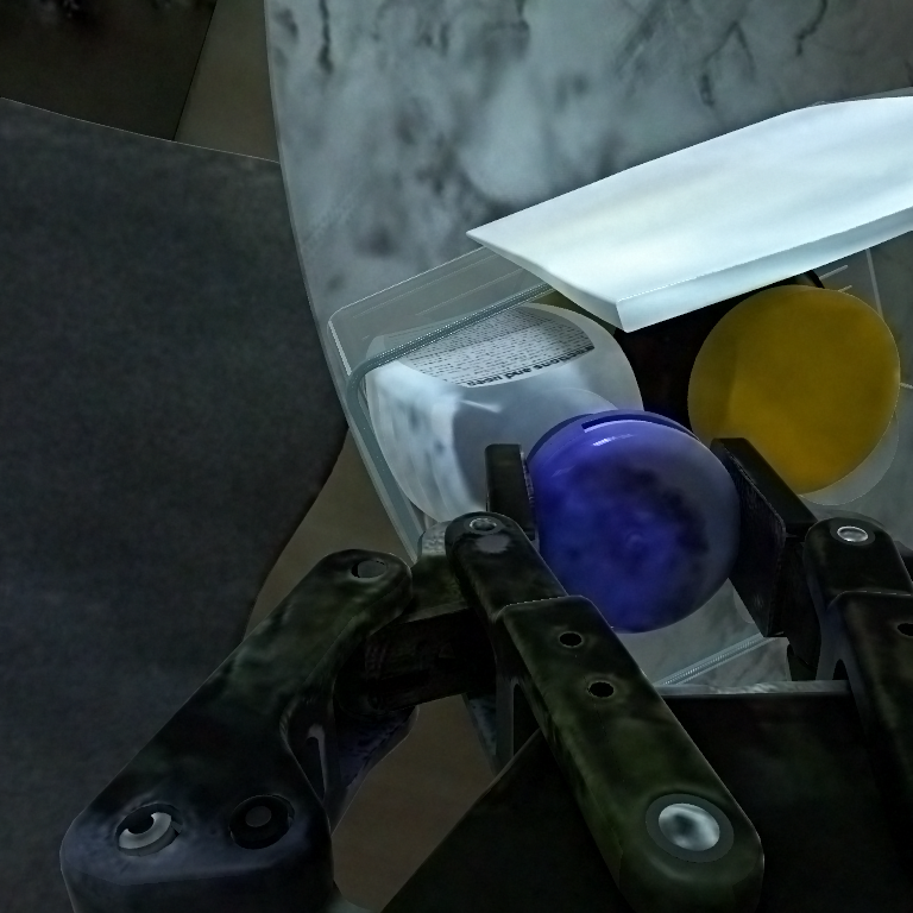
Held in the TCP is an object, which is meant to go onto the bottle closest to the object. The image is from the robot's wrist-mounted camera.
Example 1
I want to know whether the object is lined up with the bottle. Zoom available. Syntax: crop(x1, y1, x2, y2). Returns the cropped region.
crop(450, 350, 750, 650)
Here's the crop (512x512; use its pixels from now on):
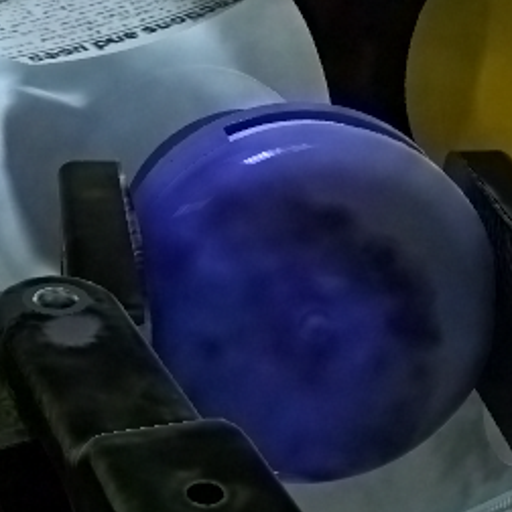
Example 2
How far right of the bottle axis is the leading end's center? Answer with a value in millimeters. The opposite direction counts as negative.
0.1
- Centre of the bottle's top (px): (234, 228)
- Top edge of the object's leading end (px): (298, 100)
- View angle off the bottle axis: 28°
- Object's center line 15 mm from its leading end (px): (314, 323)
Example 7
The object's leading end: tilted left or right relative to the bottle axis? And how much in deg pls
Right, 12°
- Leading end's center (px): (288, 272)
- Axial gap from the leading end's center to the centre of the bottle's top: 16.6 mm
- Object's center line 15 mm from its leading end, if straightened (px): (345, 322)
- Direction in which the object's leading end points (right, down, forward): [0.00, -0.29, 0.96]
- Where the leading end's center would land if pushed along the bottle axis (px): (235, 225)
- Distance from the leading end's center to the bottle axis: 0.3 mm
